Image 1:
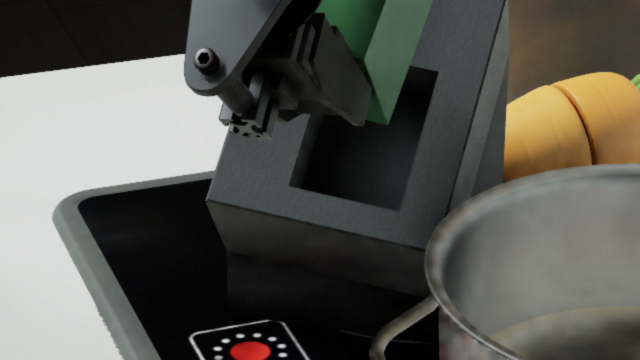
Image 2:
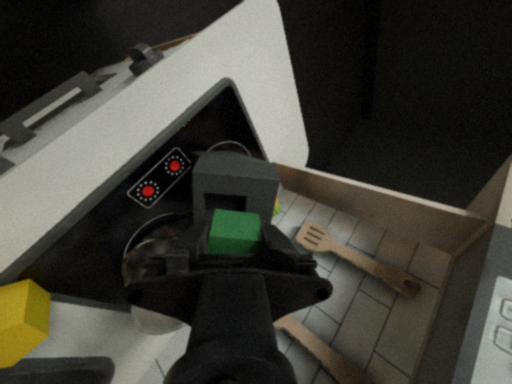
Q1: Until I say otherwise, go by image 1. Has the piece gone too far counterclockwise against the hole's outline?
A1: No
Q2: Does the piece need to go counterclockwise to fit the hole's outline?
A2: Yes
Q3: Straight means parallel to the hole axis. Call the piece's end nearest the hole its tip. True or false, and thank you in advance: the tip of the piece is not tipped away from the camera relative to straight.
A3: True
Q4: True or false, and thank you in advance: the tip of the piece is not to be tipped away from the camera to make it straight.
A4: False
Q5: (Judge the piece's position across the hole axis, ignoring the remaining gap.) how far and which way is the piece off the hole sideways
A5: 3.7 mm right
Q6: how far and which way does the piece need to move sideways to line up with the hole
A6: 3.7 mm left
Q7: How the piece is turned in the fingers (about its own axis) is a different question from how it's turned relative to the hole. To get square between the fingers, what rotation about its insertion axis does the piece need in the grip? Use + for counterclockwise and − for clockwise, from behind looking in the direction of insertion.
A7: 7°
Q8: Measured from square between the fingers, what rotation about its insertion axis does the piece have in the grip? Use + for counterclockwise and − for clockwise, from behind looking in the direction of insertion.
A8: -7°
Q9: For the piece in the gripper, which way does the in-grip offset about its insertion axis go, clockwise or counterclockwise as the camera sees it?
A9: clockwise
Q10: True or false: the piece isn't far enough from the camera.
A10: False
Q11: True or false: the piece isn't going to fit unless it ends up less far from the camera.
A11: True
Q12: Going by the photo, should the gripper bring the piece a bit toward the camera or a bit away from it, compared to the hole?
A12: A bit toward the camera, 10.4 mm.
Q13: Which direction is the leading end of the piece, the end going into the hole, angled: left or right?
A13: right
